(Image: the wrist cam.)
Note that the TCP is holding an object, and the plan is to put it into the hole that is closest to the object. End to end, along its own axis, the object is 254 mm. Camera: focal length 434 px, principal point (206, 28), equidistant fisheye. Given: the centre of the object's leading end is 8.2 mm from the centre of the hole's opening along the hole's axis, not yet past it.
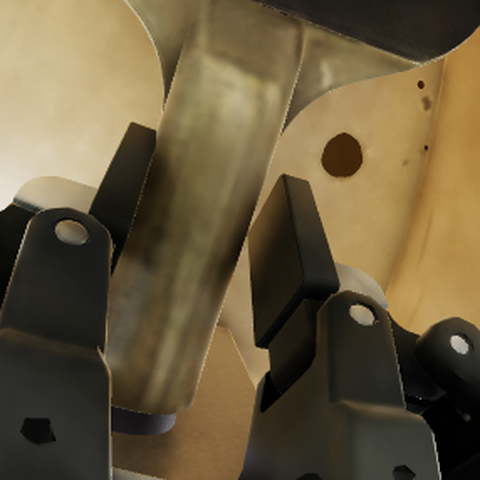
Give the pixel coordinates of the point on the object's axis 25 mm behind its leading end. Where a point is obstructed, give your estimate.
(155, 304)
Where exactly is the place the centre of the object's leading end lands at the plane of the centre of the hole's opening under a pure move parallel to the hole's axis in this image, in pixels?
(118, 405)
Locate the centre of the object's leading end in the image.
(125, 383)
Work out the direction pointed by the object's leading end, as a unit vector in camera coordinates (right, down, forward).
[-0.32, 0.92, -0.24]
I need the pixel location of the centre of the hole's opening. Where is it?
(110, 398)
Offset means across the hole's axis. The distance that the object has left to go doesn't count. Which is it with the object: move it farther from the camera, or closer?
Move it farther from the camera, 2.4 mm.
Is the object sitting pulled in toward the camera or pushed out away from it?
Pulled in toward the camera, 2.4 mm.
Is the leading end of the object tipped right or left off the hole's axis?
Left
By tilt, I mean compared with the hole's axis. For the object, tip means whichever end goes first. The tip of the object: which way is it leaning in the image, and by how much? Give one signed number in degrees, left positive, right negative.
2°
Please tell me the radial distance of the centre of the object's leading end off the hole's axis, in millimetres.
3.6
